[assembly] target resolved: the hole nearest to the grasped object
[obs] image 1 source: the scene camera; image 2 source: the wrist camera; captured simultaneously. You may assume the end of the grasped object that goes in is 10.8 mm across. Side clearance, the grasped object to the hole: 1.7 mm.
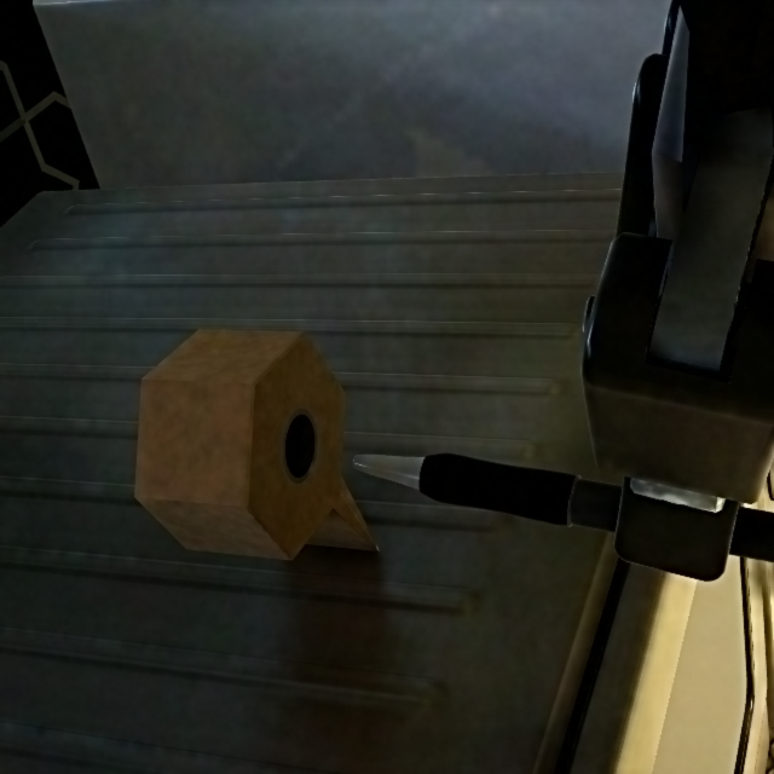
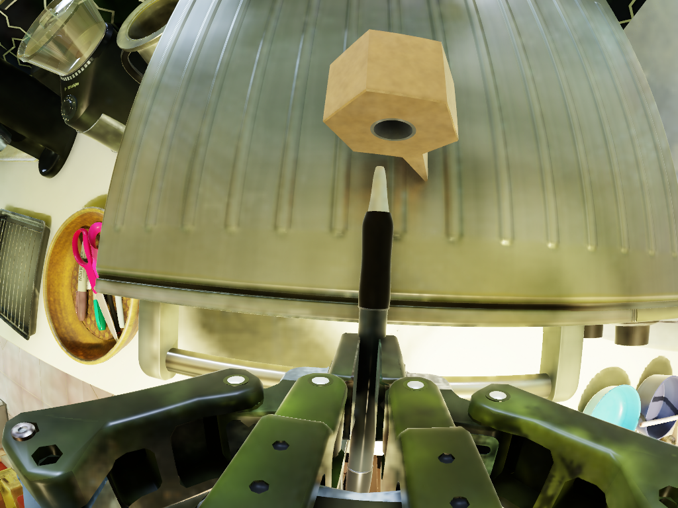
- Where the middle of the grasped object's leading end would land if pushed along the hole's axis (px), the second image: (381, 129)

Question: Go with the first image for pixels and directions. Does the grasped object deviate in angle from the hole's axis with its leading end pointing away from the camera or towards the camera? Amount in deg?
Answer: 7 degrees towards

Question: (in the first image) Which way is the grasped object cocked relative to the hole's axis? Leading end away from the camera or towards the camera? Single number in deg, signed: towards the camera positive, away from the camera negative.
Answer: +7
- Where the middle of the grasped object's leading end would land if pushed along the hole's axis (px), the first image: (292, 456)
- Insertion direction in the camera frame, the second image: [0.08, -0.99, 0.13]
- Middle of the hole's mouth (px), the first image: (300, 446)
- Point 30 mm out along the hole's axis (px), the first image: (424, 454)
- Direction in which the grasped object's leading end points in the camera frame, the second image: [0.05, -1.00, -0.02]
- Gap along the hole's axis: 15 mm
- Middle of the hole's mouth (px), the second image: (393, 130)

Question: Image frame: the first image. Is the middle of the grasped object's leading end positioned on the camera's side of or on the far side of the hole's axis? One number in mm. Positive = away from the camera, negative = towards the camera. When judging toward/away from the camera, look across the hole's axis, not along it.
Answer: -3

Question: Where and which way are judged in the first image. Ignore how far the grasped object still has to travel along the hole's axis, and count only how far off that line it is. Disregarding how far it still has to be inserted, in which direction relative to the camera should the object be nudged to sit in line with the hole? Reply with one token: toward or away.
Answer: away
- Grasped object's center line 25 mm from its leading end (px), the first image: (465, 481)
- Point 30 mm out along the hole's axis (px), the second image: (390, 208)
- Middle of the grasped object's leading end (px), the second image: (380, 166)

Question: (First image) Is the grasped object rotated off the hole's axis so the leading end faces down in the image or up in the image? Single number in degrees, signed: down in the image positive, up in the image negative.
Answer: -6
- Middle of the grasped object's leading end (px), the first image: (354, 461)
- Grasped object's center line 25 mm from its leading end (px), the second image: (377, 238)
